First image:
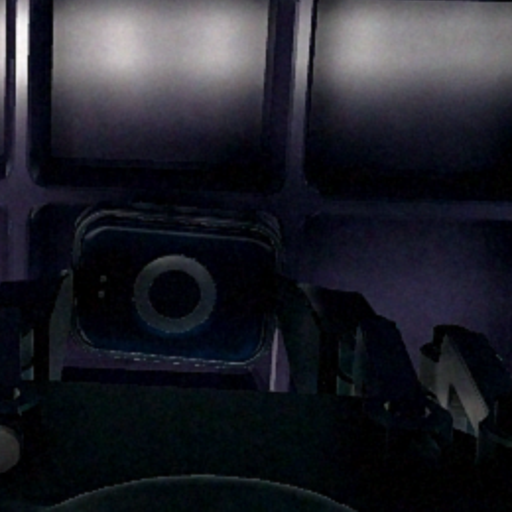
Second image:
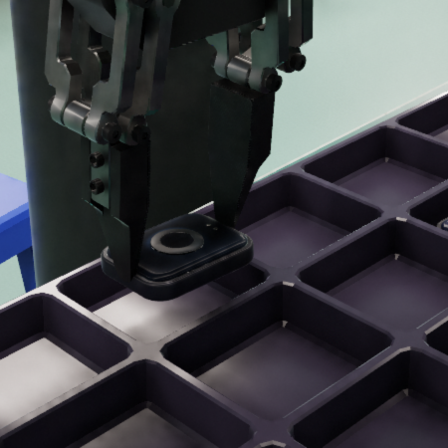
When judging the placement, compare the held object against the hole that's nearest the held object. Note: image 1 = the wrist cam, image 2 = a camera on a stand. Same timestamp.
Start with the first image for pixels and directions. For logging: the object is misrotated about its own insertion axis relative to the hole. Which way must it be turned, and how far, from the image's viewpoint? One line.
counterclockwise 3.1 degrees

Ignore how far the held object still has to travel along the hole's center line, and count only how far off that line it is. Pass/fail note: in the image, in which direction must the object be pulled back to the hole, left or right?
Left

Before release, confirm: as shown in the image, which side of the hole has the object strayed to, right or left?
Right

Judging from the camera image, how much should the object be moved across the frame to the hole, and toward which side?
7 mm toward the left

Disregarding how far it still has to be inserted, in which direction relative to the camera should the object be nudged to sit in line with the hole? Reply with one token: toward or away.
away

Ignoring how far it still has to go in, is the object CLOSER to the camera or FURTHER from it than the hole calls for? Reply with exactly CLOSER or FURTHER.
CLOSER

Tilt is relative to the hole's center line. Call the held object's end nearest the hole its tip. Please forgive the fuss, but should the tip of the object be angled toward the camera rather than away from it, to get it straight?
No

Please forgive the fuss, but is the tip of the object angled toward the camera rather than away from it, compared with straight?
Yes
